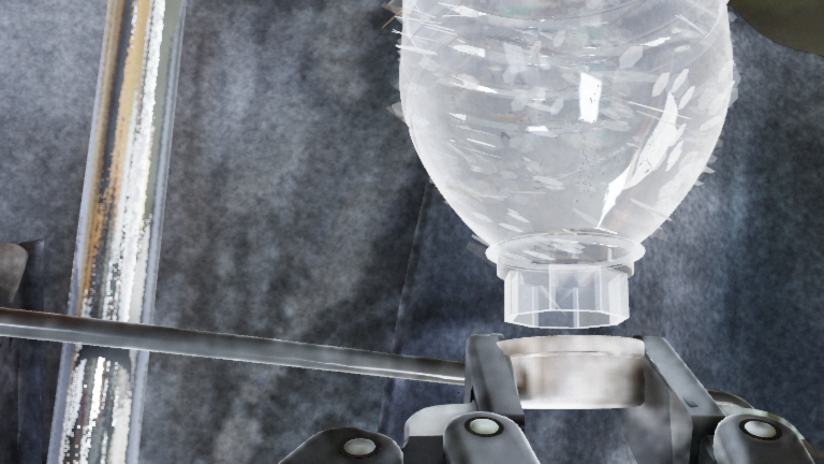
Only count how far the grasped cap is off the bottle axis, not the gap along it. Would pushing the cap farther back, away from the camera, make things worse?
Yes
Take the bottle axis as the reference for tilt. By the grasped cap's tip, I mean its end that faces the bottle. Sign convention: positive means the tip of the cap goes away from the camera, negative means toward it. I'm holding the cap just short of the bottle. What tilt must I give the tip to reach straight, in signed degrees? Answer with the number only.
2
